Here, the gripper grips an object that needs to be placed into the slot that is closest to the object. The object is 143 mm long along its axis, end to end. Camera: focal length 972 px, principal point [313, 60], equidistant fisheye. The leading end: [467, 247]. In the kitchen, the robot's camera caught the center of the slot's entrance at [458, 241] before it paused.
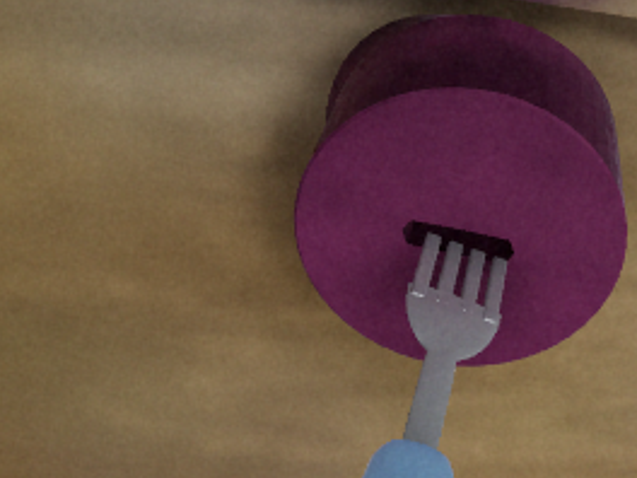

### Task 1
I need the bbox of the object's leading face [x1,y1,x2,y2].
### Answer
[425, 230, 508, 264]
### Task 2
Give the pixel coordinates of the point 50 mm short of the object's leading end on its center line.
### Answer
[425, 429]
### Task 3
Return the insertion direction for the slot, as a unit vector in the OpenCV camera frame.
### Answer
[0.22, -0.40, 0.89]
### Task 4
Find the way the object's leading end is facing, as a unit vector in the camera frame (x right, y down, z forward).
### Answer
[0.26, -0.44, 0.86]
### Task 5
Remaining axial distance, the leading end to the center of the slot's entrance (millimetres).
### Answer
0.8 mm
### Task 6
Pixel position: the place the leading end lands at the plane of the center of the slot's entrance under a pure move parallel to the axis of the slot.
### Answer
[467, 245]
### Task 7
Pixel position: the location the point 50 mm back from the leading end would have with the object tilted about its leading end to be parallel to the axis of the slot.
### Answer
[439, 421]
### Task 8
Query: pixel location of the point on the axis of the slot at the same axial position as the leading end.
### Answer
[457, 244]
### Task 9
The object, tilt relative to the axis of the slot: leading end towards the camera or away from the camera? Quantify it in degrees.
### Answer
towards, 3 degrees
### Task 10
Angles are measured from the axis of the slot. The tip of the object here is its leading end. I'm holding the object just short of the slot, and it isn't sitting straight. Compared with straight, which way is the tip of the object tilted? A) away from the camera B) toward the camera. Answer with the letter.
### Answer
B
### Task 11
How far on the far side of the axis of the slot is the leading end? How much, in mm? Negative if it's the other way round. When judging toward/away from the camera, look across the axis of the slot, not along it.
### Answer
0.5
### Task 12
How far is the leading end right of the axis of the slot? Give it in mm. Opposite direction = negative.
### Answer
2.1
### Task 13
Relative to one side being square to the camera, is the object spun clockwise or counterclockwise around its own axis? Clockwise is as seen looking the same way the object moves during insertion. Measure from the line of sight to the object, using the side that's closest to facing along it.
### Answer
clockwise
